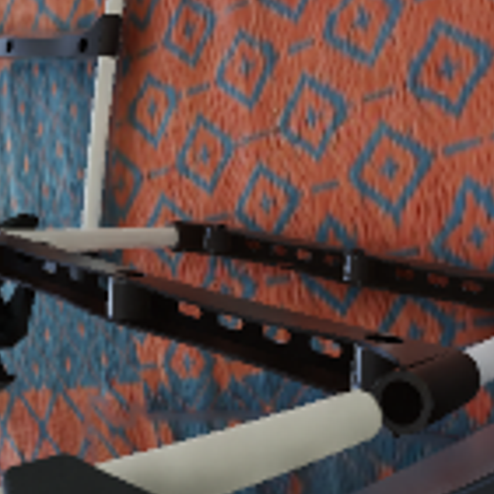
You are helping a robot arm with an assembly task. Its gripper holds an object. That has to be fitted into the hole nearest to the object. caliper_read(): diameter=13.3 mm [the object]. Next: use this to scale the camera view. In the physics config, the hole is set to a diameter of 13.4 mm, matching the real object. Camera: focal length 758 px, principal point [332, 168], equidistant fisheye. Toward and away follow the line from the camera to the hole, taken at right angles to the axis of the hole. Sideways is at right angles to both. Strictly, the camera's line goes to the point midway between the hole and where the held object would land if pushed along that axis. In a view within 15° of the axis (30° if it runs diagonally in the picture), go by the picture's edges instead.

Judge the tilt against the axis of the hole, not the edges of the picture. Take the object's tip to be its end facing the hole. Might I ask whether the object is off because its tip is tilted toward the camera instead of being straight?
Yes

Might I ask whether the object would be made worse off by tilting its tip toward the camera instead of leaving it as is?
Yes

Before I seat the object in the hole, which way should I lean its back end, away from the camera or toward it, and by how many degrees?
Toward the camera, by 5 degrees.

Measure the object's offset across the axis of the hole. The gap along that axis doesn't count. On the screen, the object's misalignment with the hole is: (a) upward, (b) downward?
(a) upward

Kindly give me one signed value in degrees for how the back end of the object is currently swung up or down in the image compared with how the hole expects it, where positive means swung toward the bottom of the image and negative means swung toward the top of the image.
-2°

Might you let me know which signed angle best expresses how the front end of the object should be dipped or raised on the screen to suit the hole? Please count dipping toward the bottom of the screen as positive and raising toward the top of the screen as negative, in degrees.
-2°
